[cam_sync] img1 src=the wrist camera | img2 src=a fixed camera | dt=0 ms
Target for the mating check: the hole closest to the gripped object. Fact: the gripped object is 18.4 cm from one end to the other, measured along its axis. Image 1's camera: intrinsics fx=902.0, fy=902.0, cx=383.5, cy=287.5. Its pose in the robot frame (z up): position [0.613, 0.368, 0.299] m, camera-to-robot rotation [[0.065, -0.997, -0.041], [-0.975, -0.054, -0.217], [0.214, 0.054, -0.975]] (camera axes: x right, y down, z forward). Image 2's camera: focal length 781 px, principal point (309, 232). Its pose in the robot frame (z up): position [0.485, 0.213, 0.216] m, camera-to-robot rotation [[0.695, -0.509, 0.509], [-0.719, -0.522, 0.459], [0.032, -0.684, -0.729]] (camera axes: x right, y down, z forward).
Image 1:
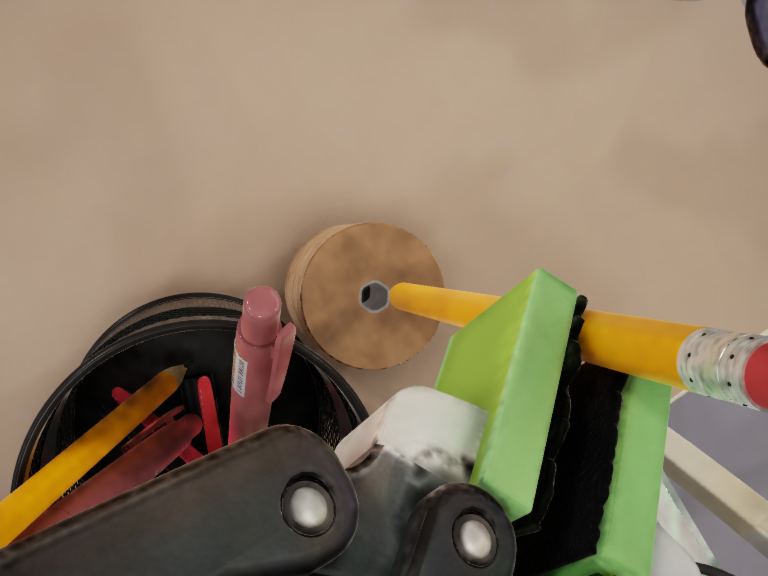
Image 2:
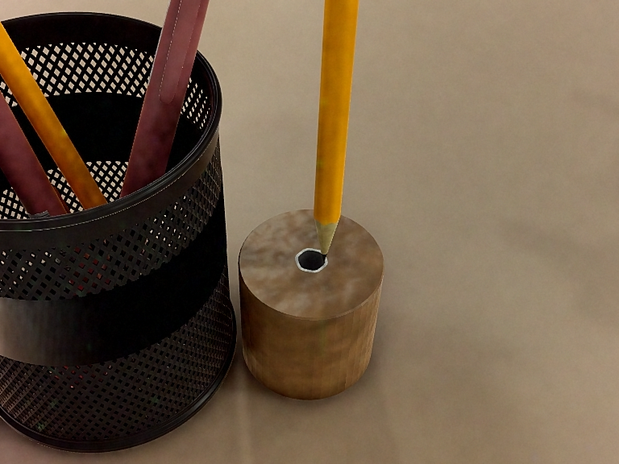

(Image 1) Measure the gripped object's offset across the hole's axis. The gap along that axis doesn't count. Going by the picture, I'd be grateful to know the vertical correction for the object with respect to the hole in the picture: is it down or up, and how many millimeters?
Down, 1.1 mm
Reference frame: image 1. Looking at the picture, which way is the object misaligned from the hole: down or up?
Up
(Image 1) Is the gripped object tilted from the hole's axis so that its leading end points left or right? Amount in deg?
1 degree right
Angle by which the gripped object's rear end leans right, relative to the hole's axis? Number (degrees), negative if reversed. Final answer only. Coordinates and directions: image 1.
-1
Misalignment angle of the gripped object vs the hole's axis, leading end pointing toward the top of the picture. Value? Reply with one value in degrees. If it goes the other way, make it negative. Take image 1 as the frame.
-1
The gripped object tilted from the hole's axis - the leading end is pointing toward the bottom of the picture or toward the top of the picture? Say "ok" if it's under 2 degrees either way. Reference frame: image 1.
ok
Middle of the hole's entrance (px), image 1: (374, 296)
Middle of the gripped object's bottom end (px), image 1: (388, 293)
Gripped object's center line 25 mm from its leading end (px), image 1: (408, 297)
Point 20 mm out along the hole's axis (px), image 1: (389, 301)
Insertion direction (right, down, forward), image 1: [-0.21, -0.05, 0.98]
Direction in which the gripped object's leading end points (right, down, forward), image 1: [-0.20, -0.04, 0.98]
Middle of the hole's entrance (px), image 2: (311, 260)
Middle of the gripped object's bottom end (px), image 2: (323, 260)
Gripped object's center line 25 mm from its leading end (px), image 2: (328, 197)
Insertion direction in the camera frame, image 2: [-0.03, 0.68, 0.73]
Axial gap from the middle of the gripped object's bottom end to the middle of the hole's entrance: 2.0 mm
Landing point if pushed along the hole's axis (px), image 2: (323, 264)
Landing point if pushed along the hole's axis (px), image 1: (386, 292)
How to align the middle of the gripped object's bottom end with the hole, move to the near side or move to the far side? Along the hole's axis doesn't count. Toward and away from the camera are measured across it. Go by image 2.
Far side
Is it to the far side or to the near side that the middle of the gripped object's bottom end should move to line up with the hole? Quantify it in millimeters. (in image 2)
1.4 mm to the far side
